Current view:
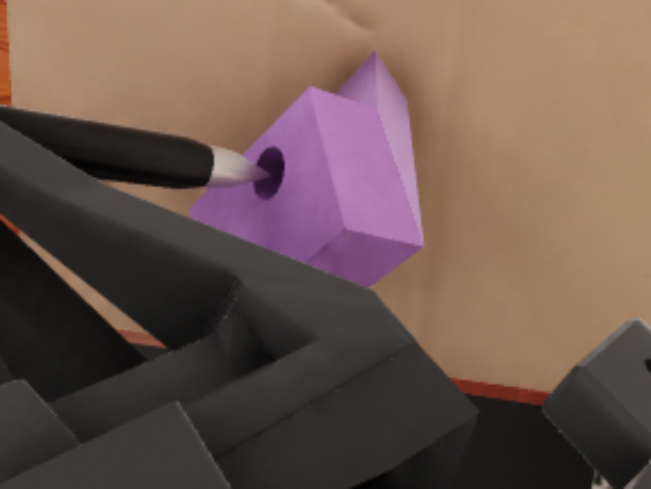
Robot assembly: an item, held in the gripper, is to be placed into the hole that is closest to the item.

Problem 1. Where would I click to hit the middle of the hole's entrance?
(268, 173)
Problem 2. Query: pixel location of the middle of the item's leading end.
(272, 175)
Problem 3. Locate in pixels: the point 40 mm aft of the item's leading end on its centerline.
(76, 147)
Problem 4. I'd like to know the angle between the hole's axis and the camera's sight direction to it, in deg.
56°
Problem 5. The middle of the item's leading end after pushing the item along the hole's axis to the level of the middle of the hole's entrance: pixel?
(278, 177)
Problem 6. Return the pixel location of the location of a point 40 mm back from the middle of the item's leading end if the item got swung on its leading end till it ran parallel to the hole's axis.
(85, 128)
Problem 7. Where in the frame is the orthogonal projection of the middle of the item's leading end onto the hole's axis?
(262, 171)
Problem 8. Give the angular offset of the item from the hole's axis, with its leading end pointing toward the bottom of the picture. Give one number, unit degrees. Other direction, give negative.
-5
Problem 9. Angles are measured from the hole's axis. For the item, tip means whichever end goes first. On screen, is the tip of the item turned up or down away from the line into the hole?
up
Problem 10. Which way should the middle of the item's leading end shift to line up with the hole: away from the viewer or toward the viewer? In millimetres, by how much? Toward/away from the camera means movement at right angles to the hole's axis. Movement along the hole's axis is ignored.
Away, 3.8 mm
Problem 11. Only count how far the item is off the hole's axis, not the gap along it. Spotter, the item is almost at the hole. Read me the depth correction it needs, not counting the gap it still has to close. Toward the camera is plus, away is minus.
-3.8 mm
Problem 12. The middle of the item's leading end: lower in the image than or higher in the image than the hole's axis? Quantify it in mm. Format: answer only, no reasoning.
Lower, 0.3 mm
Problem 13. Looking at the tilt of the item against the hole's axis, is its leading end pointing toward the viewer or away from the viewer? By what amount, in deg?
Toward, 3°
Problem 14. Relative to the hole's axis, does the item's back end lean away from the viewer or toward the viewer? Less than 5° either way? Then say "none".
none
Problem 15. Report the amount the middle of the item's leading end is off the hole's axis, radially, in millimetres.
3.8 mm
